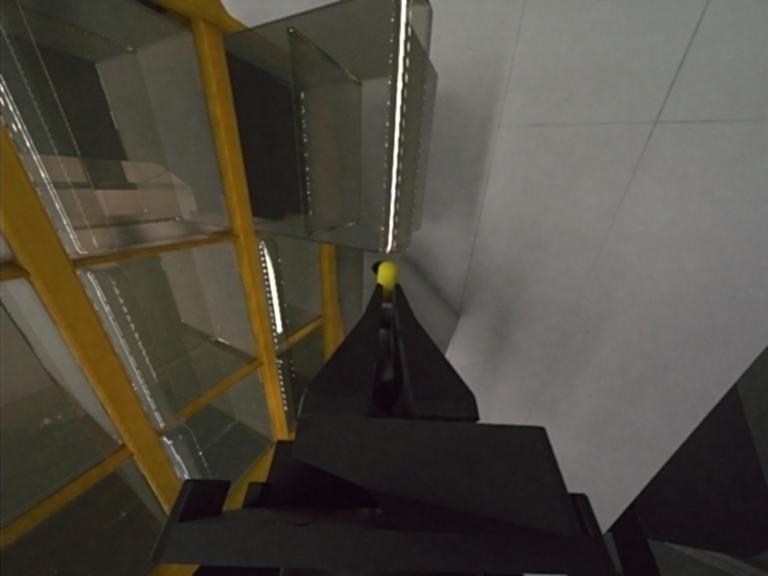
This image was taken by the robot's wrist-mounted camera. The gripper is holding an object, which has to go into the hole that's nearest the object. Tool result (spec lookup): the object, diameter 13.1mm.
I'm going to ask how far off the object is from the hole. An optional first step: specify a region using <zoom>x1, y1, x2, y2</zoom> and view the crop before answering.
<zoom>330, 230, 430, 330</zoom>
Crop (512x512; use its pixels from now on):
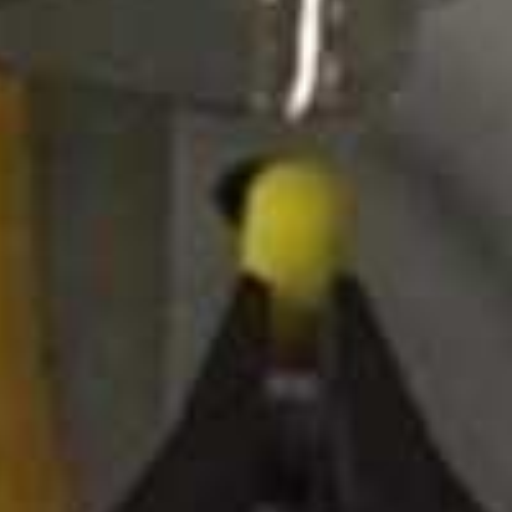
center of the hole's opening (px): [286, 450]
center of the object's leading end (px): [290, 336]
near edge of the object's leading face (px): [288, 378]
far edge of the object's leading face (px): [293, 296]
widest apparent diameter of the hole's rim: 122 px
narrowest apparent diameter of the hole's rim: 98 px
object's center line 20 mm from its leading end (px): [298, 205]
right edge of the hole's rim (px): [347, 454]
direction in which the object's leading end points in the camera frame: [-0.03, 0.71, 0.70]
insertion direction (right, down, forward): [-0.04, 0.70, 0.71]
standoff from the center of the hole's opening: 18.1 mm
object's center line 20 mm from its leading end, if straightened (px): [299, 207]
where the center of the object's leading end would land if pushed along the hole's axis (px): [284, 432]

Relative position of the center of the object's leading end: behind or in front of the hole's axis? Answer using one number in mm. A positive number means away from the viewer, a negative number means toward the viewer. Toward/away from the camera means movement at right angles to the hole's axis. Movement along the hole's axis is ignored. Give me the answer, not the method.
2.9

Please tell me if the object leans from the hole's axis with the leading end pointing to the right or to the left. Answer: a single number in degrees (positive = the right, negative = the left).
0

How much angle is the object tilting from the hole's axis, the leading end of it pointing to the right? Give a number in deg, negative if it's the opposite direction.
0
